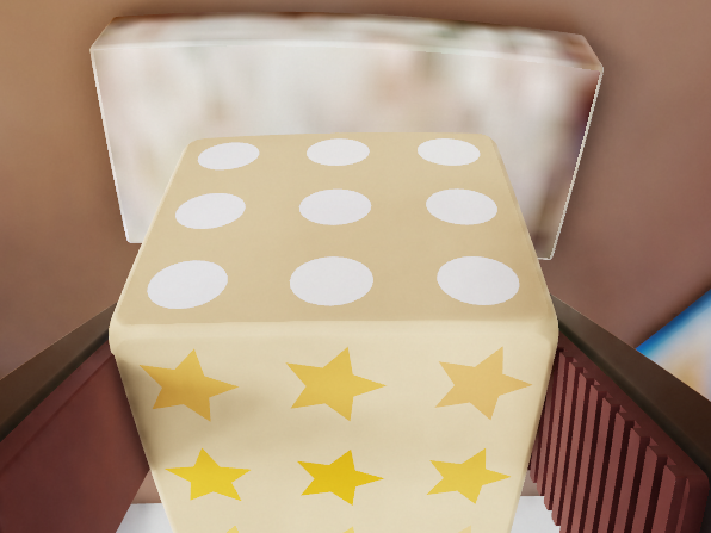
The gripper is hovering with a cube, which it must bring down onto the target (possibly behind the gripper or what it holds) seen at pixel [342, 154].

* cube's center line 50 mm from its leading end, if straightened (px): [334, 466]
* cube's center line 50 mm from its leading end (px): [337, 446]

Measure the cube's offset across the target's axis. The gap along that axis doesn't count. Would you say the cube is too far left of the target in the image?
No

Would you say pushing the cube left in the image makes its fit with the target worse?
No
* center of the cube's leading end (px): [343, 257]
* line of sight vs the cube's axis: 34°

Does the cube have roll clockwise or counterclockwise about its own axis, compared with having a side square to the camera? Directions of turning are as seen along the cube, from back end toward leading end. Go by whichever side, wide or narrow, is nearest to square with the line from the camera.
counterclockwise

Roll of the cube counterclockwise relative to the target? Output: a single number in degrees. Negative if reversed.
3

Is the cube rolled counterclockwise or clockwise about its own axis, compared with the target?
counterclockwise
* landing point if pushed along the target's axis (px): [347, 156]

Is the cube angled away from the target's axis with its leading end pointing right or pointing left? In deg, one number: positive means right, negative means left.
0

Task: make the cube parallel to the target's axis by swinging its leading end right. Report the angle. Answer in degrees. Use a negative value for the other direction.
0
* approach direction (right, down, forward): [0.03, -0.78, 0.63]

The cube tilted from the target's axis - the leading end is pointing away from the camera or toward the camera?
away
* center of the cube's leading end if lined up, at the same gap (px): [337, 255]
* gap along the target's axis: 38.1 mm
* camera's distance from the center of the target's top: 17.7 cm
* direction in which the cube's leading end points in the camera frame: [0.02, -0.71, 0.71]
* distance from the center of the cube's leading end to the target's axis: 1.3 mm
